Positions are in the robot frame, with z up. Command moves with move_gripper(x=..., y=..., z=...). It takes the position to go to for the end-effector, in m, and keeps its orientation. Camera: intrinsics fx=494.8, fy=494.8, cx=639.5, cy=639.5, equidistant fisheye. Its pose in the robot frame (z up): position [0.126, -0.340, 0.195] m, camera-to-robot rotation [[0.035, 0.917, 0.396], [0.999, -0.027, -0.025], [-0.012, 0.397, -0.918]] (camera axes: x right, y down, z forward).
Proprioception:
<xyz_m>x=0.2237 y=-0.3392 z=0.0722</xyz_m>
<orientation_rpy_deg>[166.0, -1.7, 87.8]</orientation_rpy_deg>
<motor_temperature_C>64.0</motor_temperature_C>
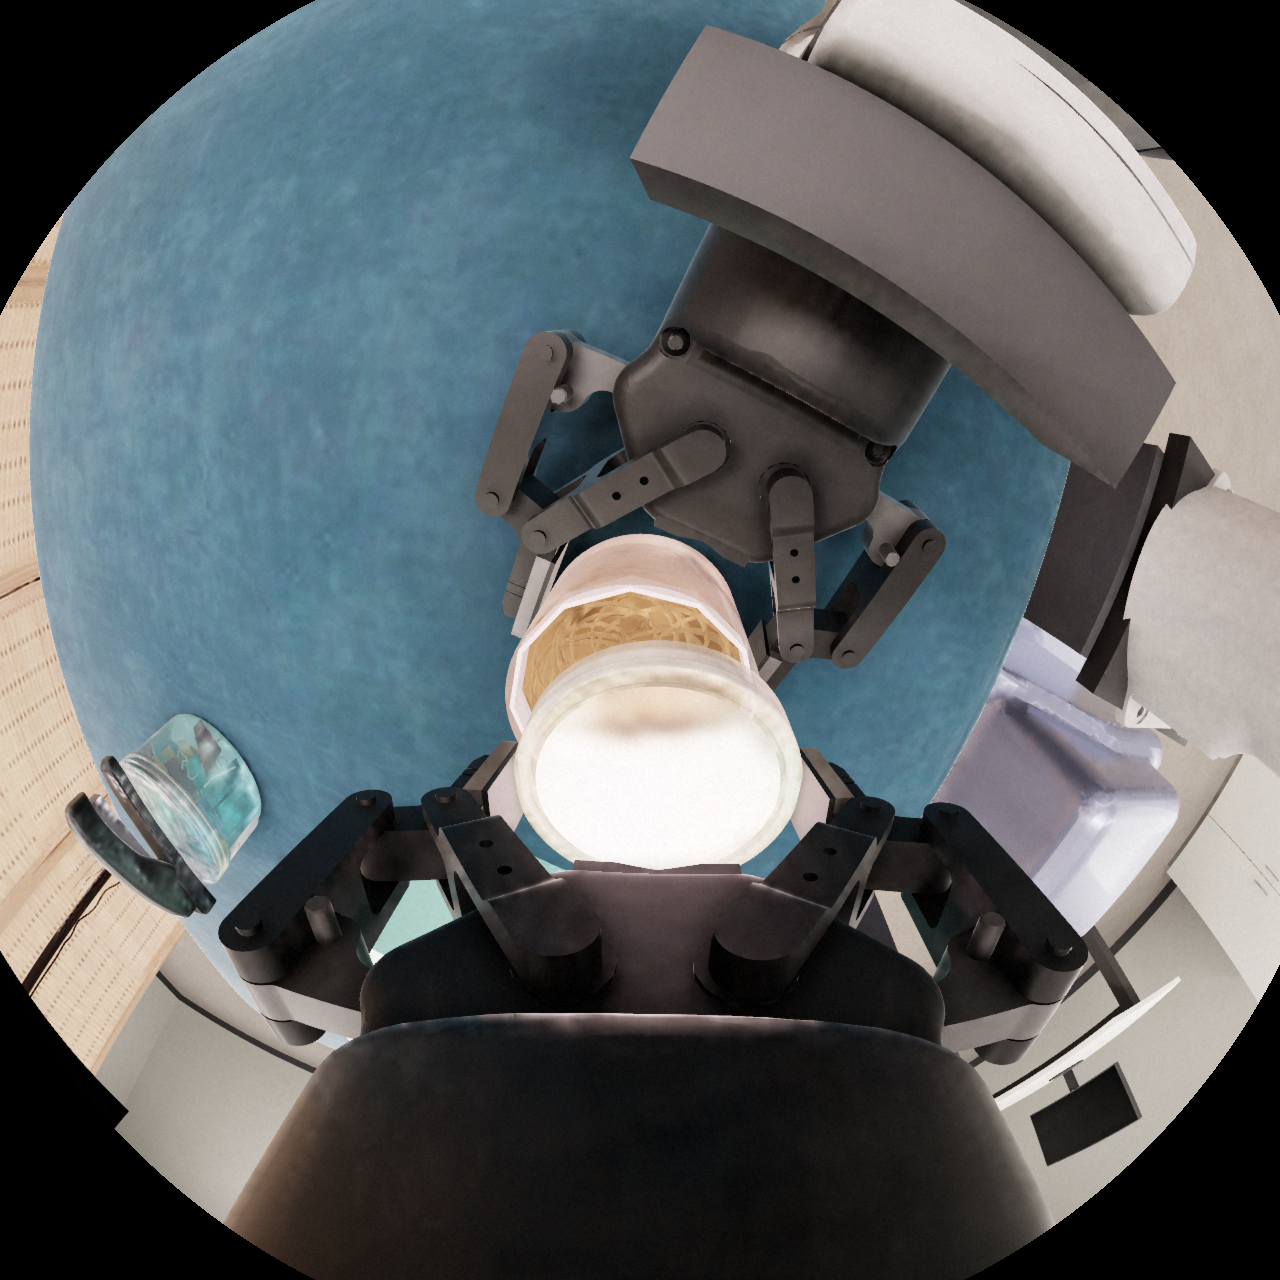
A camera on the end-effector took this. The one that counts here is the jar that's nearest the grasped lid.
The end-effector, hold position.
move_gripper(x=0.2237, y=-0.3392, z=0.0722)

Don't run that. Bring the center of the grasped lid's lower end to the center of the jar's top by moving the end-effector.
move_gripper(x=0.2069, y=-0.3477, z=0.0660)

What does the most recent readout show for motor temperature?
64.0 C
